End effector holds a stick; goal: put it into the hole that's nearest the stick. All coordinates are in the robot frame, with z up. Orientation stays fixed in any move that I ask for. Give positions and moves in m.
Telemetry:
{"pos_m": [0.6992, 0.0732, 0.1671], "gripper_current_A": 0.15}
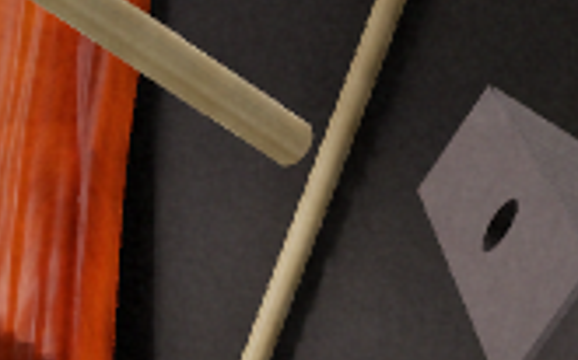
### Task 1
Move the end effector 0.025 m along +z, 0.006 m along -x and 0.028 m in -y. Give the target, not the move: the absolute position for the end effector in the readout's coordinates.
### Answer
[0.6932, 0.0452, 0.1921]
